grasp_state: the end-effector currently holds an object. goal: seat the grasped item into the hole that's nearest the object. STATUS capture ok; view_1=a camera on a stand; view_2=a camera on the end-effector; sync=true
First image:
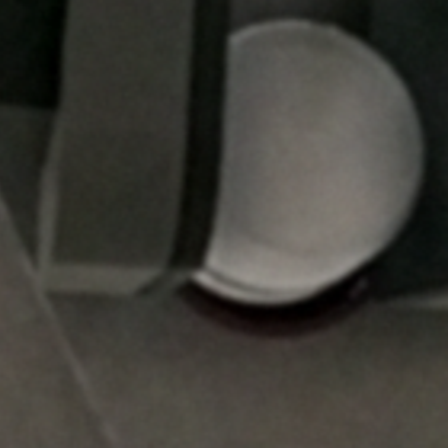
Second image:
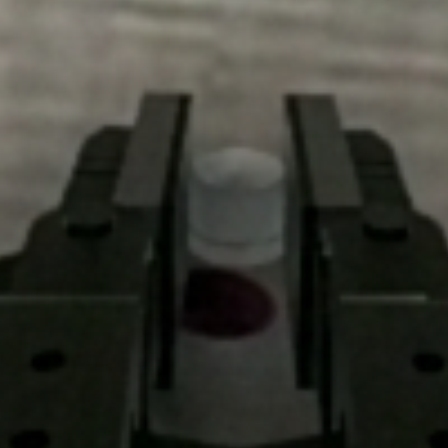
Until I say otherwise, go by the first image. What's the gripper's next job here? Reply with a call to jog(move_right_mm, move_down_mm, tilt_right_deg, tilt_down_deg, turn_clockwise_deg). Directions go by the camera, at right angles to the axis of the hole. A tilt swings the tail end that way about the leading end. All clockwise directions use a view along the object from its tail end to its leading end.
jog(1.6, -0.6, -7, -1, 0)
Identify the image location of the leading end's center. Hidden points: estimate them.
(263, 180)
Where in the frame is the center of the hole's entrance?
(274, 209)
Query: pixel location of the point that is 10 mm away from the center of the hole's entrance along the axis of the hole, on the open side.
(292, 171)
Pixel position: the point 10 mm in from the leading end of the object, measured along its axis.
(307, 138)
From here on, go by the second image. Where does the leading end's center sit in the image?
(237, 239)
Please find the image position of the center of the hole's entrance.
(215, 301)
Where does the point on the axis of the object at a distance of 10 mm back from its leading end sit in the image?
(239, 172)
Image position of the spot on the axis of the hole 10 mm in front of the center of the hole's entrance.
(225, 237)
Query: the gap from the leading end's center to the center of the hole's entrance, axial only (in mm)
10 mm
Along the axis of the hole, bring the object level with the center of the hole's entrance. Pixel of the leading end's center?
(227, 300)
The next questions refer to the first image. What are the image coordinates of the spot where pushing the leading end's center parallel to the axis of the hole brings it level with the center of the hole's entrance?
(249, 217)
